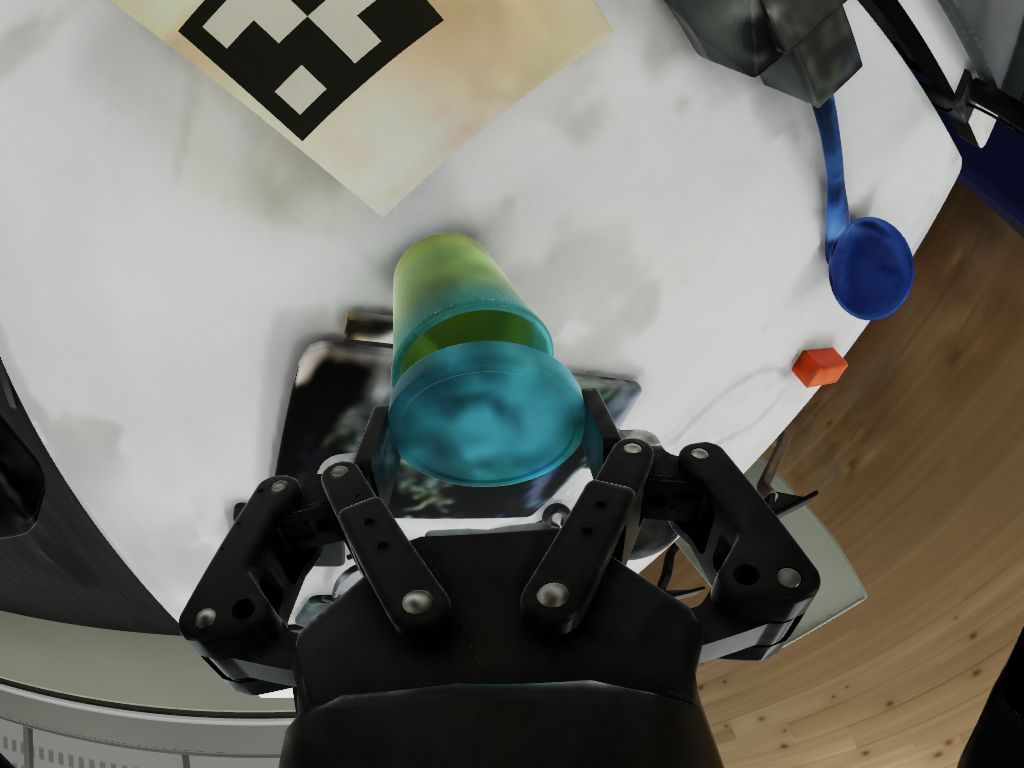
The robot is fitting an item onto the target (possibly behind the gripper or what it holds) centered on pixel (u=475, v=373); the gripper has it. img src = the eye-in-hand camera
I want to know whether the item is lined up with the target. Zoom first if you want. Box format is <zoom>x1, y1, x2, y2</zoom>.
<zoom>300, 210, 660, 570</zoom>
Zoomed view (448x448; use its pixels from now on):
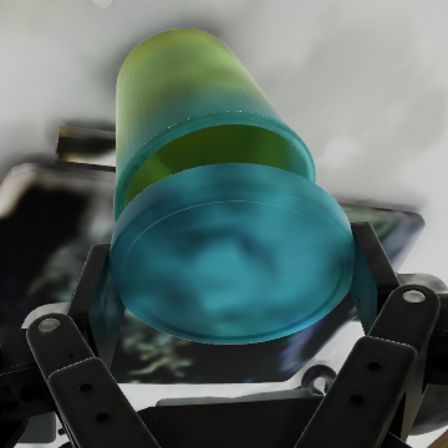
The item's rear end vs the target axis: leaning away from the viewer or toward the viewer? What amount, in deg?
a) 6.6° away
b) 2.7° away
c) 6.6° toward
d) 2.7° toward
d
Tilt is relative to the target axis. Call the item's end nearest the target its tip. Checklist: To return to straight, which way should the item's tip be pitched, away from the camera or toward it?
The tip should be pitched 2.7° toward the camera.
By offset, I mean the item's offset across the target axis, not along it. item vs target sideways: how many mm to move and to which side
1.0 mm, right
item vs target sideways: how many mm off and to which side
1.0 mm, left
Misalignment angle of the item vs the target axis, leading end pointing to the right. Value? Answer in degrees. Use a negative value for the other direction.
12.3
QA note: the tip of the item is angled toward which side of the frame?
Right
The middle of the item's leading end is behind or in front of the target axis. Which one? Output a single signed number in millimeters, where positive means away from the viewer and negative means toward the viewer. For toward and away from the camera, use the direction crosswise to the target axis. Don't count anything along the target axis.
2.6
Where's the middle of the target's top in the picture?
(218, 203)
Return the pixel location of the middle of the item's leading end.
(232, 254)
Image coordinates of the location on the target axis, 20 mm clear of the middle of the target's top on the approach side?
(234, 248)
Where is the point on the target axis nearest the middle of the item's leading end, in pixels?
(233, 248)
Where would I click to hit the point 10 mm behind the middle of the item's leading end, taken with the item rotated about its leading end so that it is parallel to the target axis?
(241, 280)
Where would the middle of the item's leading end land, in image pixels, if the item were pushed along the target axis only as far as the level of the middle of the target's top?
(217, 209)
